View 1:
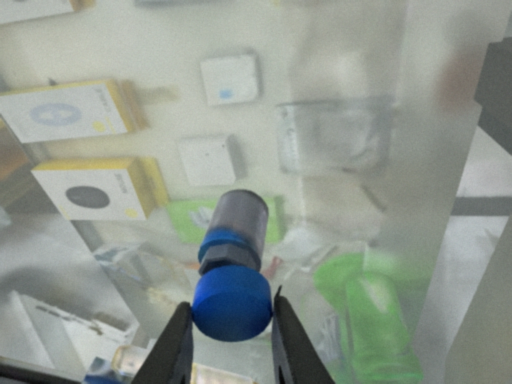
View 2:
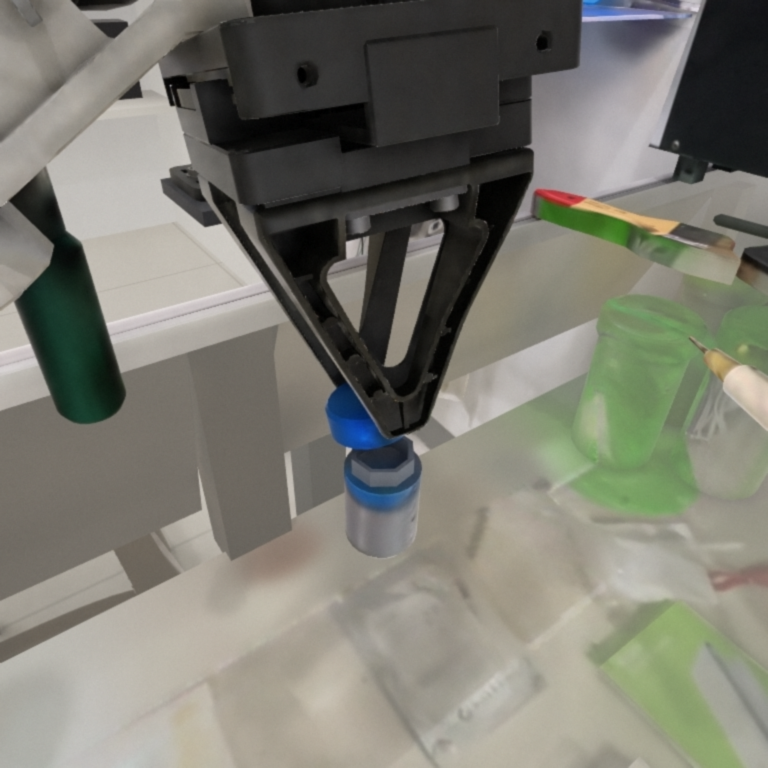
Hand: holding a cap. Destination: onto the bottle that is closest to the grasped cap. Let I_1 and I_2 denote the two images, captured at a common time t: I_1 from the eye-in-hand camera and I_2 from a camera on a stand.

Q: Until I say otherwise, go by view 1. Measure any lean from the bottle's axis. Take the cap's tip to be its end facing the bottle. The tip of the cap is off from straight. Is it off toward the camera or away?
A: away

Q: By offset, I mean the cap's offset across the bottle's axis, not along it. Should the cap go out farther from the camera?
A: Yes

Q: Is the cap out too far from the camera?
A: No

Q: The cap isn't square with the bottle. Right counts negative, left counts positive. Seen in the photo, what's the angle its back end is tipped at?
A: -8°

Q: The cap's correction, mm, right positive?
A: -4.0 mm

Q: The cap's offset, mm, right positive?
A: 4.0 mm

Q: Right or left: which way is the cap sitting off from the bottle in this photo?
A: right
